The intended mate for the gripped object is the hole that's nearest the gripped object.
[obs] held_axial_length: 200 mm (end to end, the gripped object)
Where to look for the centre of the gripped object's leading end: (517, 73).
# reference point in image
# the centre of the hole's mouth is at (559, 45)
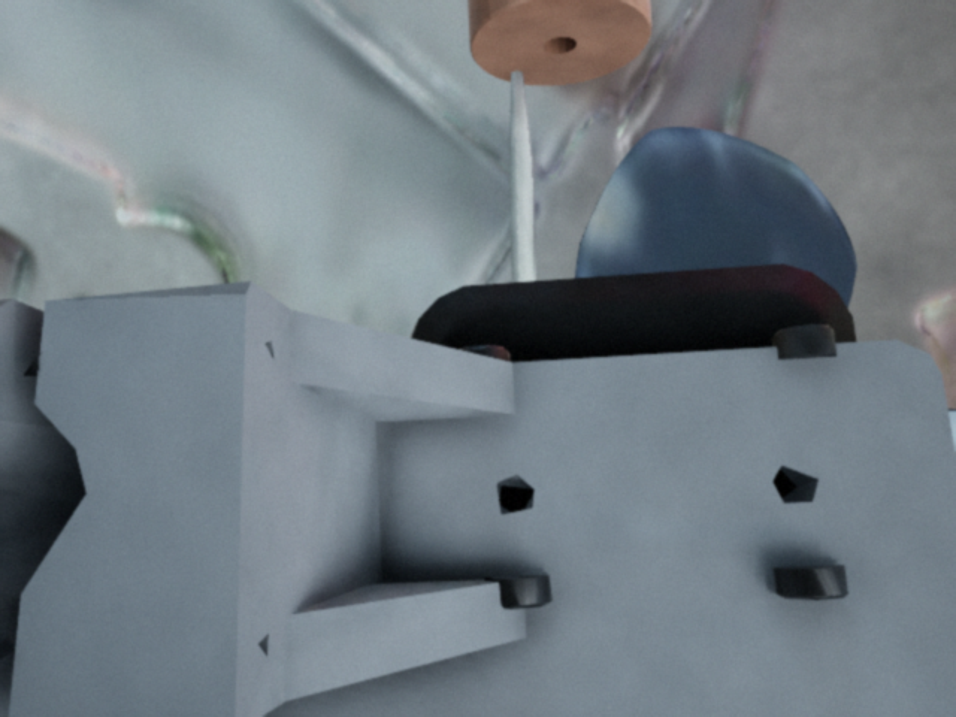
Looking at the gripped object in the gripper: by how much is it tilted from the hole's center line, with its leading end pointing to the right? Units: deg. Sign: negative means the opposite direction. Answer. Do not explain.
1
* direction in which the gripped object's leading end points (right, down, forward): [-0.03, -1.00, 0.02]
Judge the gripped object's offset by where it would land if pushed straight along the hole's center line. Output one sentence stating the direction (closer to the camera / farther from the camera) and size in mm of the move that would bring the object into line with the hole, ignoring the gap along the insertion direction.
Move it 5.2 mm closer to the camera.
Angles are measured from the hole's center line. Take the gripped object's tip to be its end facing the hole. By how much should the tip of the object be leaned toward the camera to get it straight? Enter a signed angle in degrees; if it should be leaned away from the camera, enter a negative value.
-4°
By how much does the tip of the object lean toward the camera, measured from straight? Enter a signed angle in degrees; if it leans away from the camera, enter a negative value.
4°
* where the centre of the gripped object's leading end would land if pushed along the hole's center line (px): (516, 60)
